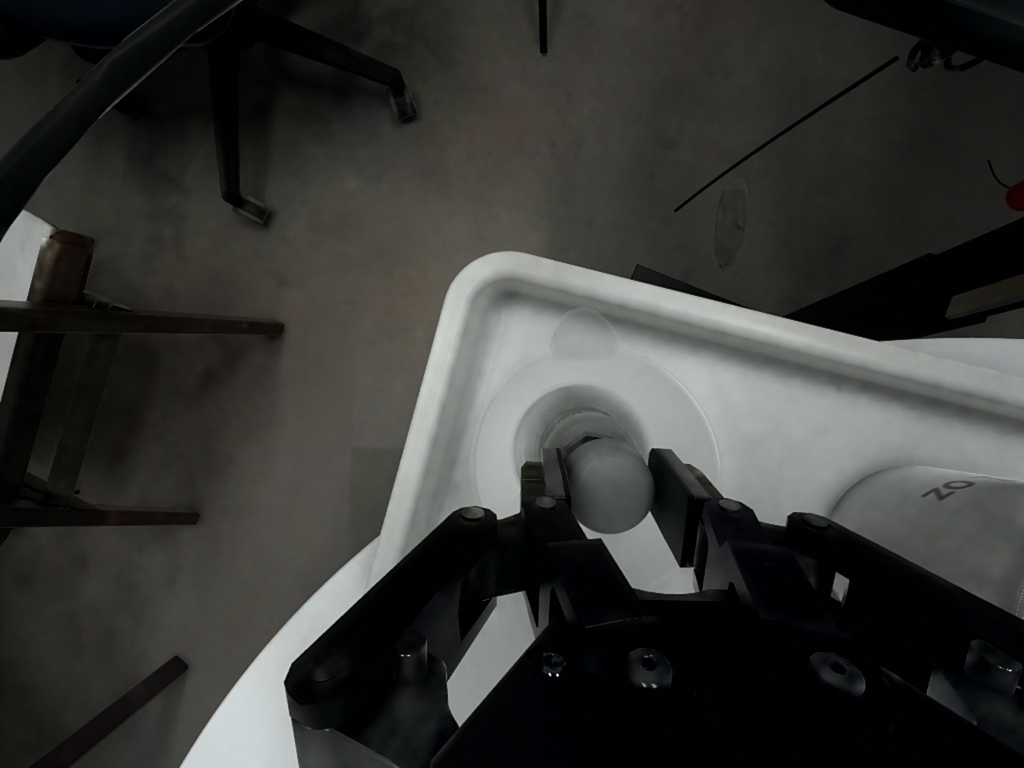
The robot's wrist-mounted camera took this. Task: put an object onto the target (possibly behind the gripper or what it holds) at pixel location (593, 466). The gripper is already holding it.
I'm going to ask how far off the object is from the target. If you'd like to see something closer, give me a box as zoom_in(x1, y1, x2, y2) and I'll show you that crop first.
zoom_in(550, 390, 720, 560)
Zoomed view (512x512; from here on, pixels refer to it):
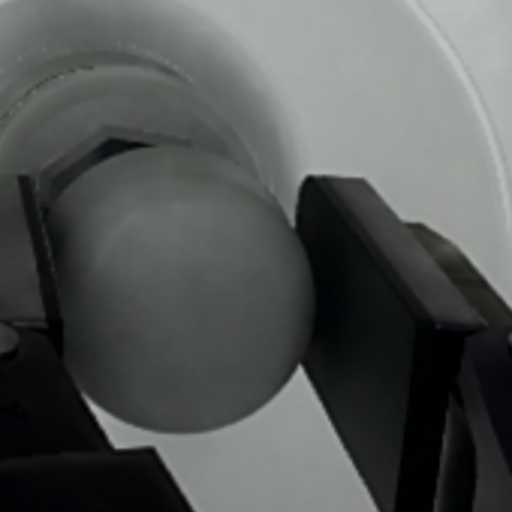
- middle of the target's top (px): [132, 230]
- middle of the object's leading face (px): [165, 281]
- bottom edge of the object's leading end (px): [163, 415]
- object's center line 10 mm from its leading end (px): [183, 307]
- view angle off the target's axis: 7 deg
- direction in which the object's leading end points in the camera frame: [0.00, -0.07, 1.00]
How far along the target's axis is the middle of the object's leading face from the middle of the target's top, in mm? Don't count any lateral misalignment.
Hard to tell when looking along the axis: about 0 to 16 mm. A side view would settle it.
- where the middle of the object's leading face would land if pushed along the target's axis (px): [161, 275]
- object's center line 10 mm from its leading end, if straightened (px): [174, 294]
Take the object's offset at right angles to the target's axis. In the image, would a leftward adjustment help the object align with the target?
Yes
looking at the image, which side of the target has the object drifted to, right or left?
right
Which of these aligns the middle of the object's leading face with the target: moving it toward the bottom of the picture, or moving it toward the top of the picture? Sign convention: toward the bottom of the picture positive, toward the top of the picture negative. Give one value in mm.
-5.1
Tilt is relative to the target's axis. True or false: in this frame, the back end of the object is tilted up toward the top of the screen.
False
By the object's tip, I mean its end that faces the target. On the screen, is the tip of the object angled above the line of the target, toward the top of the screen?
Yes
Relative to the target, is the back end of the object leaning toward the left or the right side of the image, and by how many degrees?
Toward the right side, 5 degrees
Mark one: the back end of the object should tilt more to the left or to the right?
left
